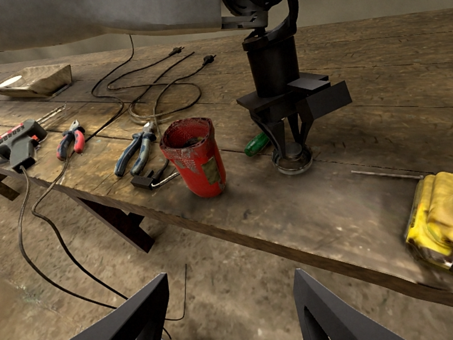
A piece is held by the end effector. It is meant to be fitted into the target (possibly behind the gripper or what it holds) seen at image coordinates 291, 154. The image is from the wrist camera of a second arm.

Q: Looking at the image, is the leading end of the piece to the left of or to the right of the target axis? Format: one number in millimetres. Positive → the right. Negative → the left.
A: +0.4
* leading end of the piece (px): [292, 153]
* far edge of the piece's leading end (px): [291, 145]
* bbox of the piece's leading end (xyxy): [281, 145, 302, 161]
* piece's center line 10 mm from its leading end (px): [292, 149]
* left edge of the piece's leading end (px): [281, 153]
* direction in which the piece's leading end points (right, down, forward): [0.20, 0.58, 0.79]
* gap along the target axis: 2.6 mm
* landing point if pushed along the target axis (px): [292, 154]
